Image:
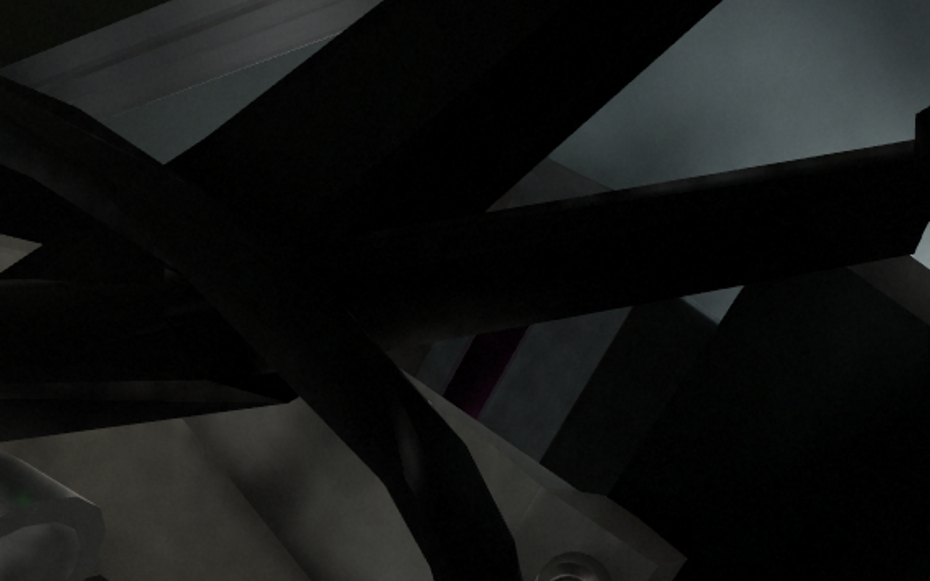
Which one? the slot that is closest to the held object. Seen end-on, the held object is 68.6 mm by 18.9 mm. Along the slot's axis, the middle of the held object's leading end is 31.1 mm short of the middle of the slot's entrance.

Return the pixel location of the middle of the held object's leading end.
[578, 421]

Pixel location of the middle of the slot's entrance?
[456, 415]

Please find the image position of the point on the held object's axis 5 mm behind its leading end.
[596, 434]

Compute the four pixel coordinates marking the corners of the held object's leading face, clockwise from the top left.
[643, 278], [676, 291], [523, 540], [479, 552]

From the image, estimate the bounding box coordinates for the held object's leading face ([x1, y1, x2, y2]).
[479, 278, 676, 552]

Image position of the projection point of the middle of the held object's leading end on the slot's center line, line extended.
[559, 491]

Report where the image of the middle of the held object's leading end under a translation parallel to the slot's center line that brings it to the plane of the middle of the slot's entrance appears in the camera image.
[463, 337]

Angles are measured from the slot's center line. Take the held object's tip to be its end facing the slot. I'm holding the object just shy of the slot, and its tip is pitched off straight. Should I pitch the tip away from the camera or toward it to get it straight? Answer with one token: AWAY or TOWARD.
TOWARD

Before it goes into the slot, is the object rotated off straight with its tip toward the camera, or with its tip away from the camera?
It's rotated with its tip away from the camera.

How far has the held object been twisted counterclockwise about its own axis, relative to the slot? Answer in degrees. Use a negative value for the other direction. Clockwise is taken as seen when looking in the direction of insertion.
-1

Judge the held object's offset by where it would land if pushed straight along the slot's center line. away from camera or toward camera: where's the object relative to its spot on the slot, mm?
toward camera, 21.1 mm

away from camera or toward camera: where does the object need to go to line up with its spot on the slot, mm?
away from camera, 21.1 mm
